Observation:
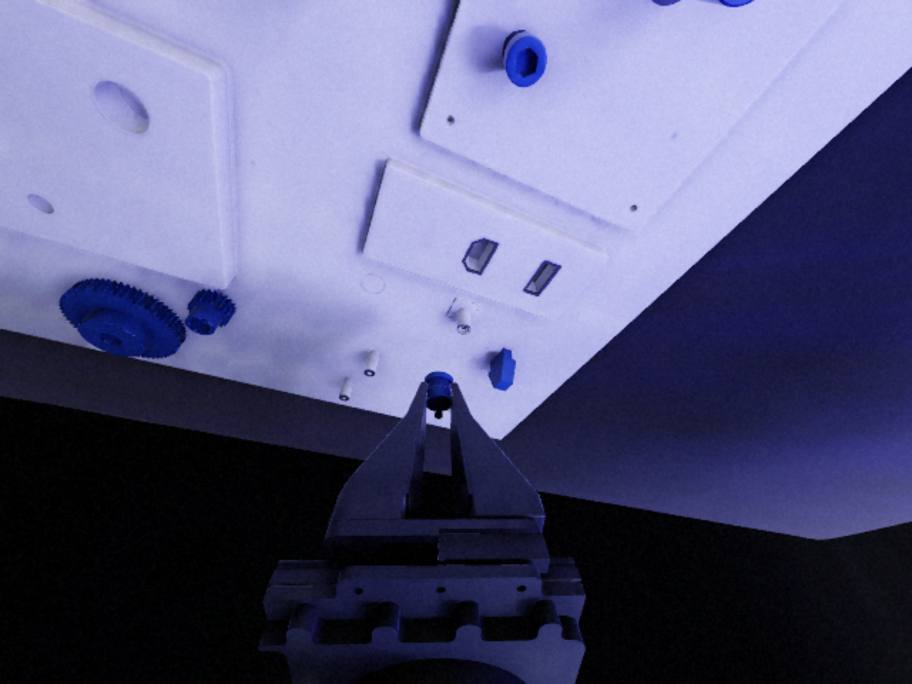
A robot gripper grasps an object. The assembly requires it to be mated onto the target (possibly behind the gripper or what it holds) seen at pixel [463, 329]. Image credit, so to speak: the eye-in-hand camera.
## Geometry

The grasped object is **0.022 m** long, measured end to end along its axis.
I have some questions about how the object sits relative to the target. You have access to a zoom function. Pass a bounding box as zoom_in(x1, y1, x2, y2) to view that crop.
zoom_in(350, 260, 520, 430)
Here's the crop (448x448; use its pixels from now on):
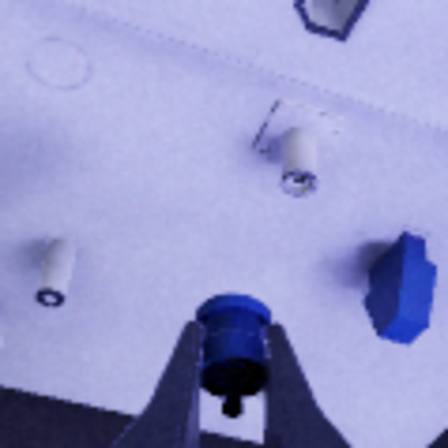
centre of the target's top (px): (299, 185)
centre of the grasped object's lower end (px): (233, 315)
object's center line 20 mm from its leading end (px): (231, 404)
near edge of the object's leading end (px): (233, 291)
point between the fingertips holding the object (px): (237, 349)
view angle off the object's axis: 51.7 degrees
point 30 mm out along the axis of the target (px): (298, 290)
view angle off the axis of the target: 45.7 degrees
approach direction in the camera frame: [0.02, -0.74, 0.67]
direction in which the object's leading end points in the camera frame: [-0.01, -0.72, 0.70]
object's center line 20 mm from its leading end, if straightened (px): (228, 406)
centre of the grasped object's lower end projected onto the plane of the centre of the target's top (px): (242, 168)
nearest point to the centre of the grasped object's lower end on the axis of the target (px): (298, 331)

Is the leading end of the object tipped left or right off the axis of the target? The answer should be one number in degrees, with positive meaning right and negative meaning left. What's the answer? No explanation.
-1.5

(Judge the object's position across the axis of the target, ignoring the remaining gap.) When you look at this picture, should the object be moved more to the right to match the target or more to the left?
right

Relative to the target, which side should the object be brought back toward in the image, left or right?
Right

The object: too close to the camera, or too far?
Too close

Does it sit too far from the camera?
No.
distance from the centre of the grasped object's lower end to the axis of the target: 14 mm
